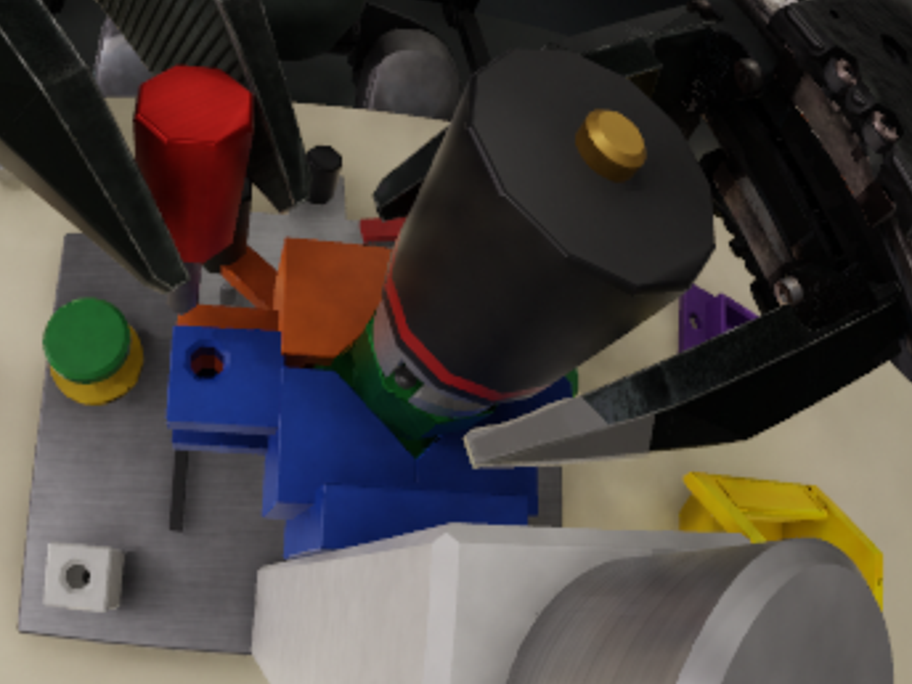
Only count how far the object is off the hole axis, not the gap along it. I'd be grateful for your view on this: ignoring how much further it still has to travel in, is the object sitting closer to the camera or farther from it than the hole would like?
farther
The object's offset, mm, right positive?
-4.9 mm
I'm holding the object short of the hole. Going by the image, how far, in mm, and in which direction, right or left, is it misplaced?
4.9 mm, left
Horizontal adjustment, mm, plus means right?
4.9 mm
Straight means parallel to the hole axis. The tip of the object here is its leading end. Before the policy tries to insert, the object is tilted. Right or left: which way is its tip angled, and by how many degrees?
Left, 4.4 degrees
